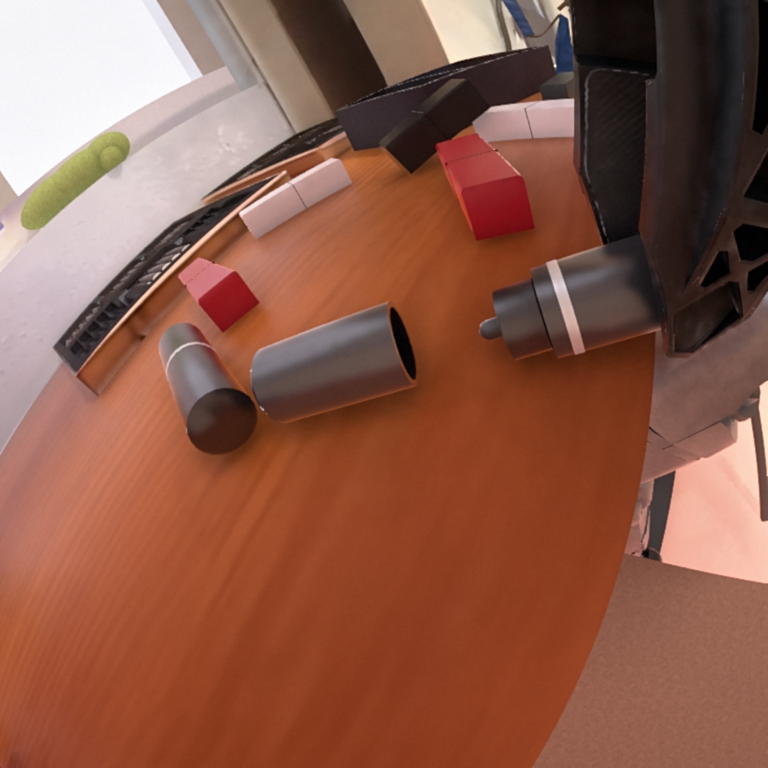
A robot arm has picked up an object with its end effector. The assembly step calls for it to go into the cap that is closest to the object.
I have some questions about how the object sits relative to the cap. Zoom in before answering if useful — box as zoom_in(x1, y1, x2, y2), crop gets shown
zoom_in(270, 140, 730, 600)
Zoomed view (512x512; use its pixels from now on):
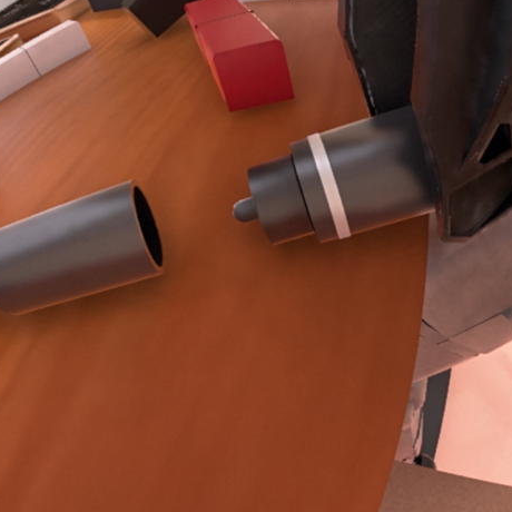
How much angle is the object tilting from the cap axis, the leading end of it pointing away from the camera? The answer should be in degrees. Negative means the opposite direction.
14
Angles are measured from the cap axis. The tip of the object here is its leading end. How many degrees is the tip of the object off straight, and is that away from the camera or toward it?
14°, away from the camera
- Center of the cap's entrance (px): [148, 226]
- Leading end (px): [233, 215]
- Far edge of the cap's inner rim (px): [156, 224]
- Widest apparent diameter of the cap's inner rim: 85 px
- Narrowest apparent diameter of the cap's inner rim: 17 px
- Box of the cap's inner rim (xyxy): [132, 186, 162, 267]
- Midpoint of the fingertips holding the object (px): [412, 191]
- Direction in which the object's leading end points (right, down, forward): [-0.83, 0.24, 0.50]
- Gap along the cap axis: 17.8 mm
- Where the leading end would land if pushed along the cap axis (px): [154, 239]
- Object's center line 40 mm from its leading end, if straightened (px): [402, 166]
